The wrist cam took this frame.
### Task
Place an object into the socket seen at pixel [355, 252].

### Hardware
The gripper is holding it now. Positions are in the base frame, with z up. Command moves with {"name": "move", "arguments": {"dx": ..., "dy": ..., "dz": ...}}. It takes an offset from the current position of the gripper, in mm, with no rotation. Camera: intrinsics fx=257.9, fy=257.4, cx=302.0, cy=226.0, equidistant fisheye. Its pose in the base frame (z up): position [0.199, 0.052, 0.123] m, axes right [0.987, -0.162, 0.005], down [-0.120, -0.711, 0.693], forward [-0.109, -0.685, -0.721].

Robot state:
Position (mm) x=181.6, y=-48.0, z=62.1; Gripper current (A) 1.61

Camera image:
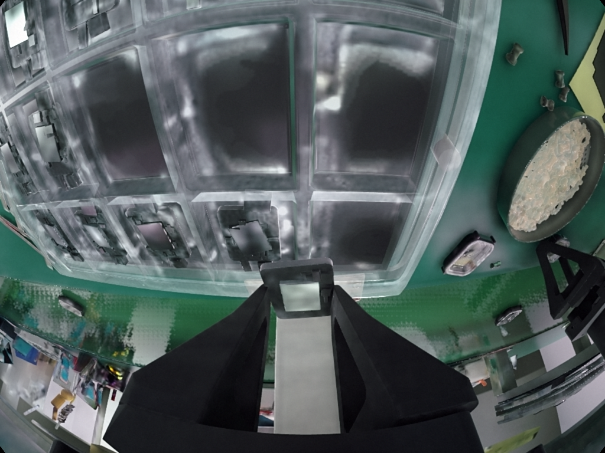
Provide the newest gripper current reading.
1.61 A

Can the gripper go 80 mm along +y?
{"name": "move", "arguments": {"dx": 0.0, "dy": 80.0, "dz": 0.0}}

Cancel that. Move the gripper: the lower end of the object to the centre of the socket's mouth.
{"name": "move", "arguments": {"dx": 26.3, "dy": -2.9, "dz": -20.0}}
